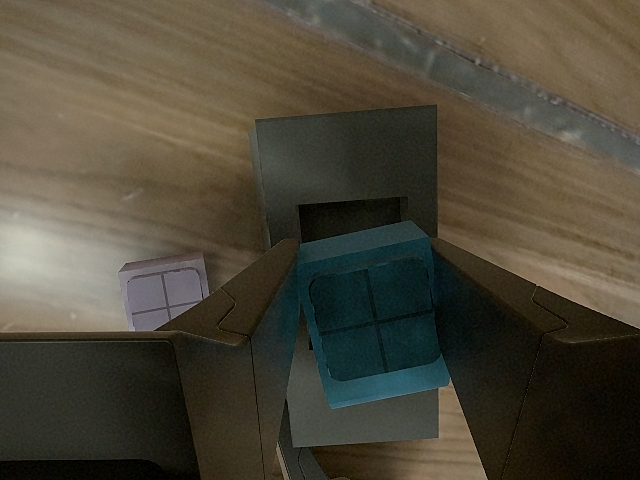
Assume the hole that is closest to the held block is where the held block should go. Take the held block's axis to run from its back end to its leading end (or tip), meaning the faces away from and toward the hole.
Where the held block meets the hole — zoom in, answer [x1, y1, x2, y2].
[180, 110, 490, 420]
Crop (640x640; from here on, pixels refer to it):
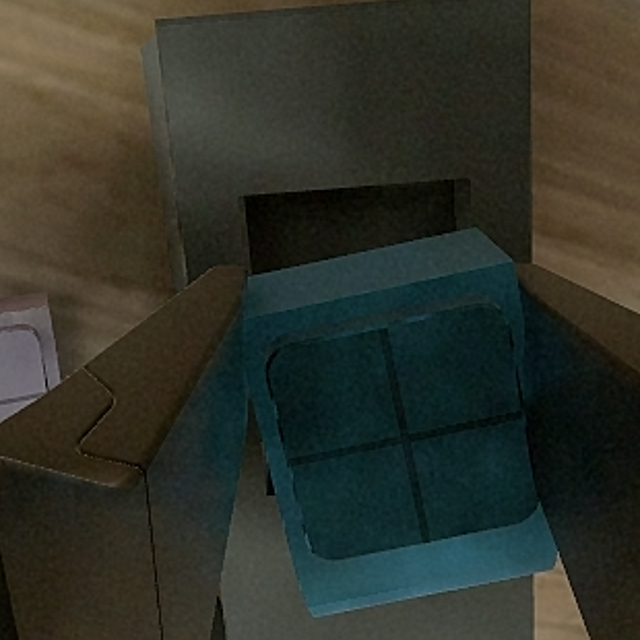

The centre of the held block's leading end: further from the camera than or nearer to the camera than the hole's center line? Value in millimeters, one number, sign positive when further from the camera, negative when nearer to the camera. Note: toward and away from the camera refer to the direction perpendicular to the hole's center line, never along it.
+3.0

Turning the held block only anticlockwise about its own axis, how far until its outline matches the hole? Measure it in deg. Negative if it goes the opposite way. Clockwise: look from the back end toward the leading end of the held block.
-8

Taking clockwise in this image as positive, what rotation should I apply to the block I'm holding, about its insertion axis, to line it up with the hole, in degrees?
+8°

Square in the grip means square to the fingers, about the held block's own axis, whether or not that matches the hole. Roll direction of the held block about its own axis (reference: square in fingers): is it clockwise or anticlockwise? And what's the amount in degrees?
12 degrees anticlockwise

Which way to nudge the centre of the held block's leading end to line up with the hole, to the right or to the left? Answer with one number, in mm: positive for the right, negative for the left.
-1.7
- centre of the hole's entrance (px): [363, 345]
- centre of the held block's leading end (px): [392, 417]
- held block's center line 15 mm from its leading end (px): [407, 467]
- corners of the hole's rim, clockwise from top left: [237, 195], [470, 177], [477, 481], [266, 496]
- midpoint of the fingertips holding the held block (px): [354, 305]
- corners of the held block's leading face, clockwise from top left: [240, 278], [477, 226], [532, 546], [316, 589]
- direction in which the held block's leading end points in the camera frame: [-0.01, -0.24, 0.97]
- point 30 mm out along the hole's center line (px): [381, 428]
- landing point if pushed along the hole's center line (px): [377, 359]
